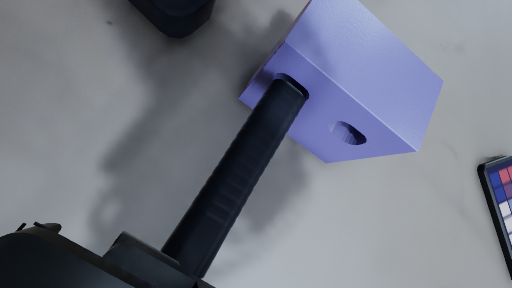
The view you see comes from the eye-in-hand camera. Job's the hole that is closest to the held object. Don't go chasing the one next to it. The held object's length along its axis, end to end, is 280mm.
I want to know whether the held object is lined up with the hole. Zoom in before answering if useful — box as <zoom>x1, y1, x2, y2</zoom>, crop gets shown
<zoom>190, 20, 400, 230</zoom>
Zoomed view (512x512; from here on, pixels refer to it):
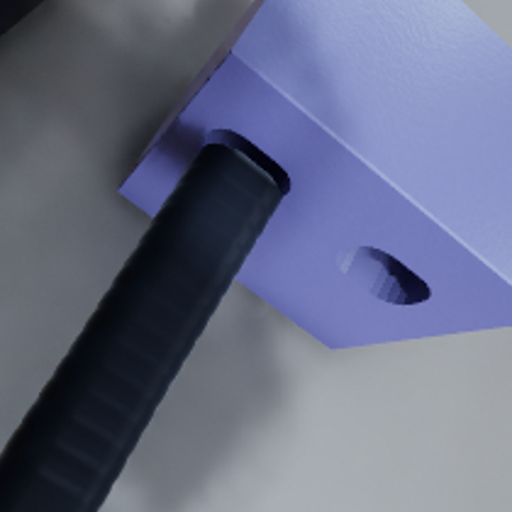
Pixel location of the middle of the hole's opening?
(243, 167)
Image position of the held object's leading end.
(239, 174)
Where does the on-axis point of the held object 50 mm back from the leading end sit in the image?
(157, 308)
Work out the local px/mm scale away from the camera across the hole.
1.9
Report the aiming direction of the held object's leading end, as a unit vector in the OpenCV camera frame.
[0.50, -0.80, 0.33]
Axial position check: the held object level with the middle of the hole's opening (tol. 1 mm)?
Yes
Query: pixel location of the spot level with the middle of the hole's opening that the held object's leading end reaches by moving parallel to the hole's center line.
(240, 173)
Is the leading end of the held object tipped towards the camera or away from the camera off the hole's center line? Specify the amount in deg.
Away, 1 deg
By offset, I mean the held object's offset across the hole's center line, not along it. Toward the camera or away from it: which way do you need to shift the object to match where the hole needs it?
Toward
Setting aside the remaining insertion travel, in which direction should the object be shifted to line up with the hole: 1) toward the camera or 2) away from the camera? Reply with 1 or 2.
1
